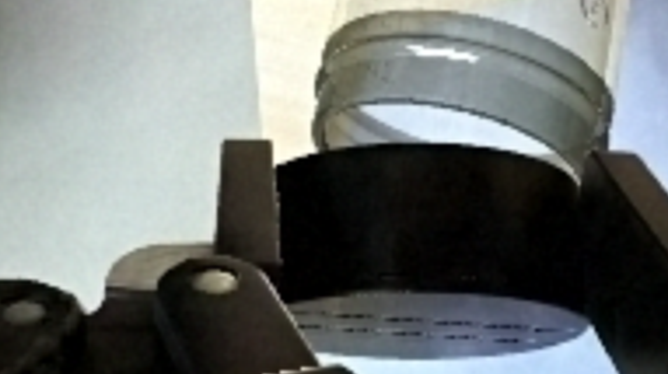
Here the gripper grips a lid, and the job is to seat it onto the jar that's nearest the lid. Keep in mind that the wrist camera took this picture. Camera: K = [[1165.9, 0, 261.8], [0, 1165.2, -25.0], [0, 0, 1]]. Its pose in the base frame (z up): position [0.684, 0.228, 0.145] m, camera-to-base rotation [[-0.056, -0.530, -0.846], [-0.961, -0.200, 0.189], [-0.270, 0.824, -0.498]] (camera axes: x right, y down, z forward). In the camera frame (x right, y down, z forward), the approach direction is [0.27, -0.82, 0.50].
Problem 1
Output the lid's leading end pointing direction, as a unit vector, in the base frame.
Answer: [0.07, 0.24, -0.97]
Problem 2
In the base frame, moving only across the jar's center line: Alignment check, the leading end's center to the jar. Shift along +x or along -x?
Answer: -x
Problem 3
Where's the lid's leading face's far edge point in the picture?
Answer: (400, 240)
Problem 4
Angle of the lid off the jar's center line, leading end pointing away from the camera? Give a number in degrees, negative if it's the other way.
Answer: -4
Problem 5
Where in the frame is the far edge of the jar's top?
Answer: (434, 217)
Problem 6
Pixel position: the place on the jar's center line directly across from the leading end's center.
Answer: (437, 212)
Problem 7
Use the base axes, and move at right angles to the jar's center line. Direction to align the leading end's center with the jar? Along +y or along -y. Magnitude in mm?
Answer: 4 mm -y
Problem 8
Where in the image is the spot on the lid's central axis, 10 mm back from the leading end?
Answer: (412, 263)
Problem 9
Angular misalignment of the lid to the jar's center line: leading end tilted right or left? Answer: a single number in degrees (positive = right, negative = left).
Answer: -14
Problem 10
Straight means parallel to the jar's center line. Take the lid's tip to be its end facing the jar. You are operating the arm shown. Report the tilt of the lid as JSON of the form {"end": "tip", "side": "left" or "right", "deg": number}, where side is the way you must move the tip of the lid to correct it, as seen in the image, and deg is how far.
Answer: {"end": "tip", "side": "right", "deg": 14}
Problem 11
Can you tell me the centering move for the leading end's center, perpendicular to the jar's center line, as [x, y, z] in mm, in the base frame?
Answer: [-3.7, -4.4, 0.0]
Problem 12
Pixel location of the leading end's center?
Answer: (410, 196)
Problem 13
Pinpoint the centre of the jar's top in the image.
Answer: (446, 167)
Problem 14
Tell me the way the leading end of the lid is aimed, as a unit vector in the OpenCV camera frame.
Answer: [0.02, -0.88, 0.47]
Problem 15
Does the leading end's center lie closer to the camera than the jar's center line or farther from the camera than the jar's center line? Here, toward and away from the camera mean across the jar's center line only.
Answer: closer
